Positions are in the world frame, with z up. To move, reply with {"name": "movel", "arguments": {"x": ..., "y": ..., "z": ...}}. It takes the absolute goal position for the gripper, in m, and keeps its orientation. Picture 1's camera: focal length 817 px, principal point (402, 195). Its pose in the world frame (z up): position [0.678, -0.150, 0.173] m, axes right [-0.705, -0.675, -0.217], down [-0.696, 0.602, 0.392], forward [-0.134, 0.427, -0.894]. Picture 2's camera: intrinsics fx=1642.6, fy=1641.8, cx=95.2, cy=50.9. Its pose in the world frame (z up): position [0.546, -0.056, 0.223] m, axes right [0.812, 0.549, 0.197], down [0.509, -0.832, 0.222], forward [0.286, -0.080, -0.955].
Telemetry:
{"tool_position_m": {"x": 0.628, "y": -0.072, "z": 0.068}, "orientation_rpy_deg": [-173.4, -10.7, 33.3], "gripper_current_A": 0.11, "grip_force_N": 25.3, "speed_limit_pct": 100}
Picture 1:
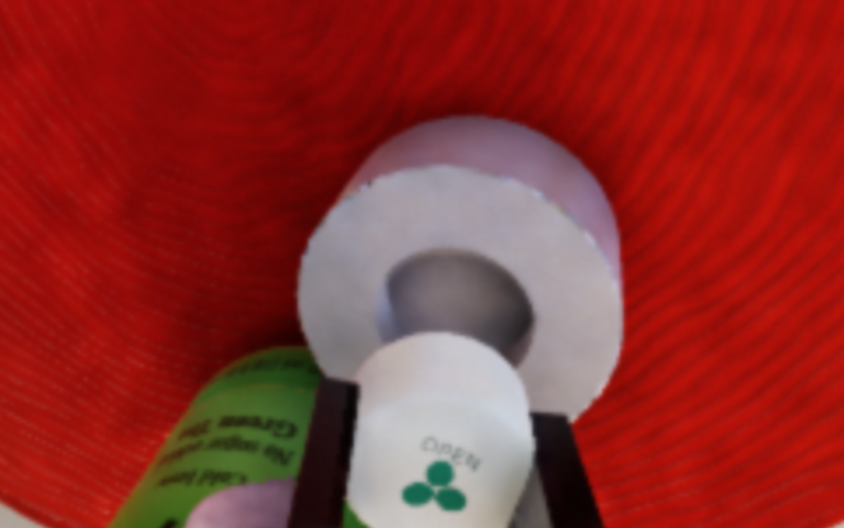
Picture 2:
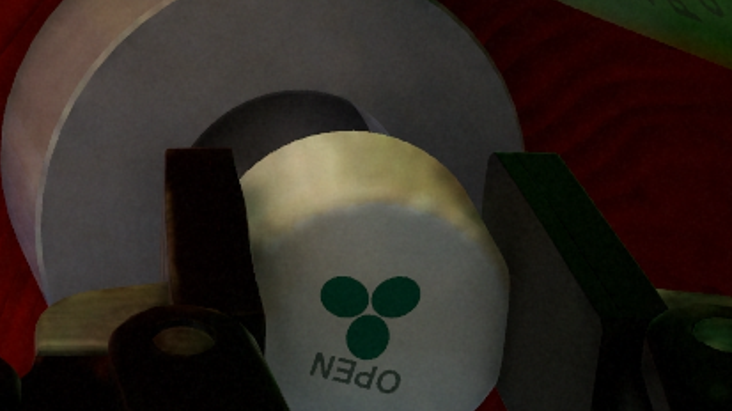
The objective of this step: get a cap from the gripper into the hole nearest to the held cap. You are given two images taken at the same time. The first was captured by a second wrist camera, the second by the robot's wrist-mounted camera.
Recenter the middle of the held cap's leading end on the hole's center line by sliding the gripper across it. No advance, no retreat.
{"name": "movel", "arguments": {"x": 0.631, "y": -0.073, "z": 0.068}}
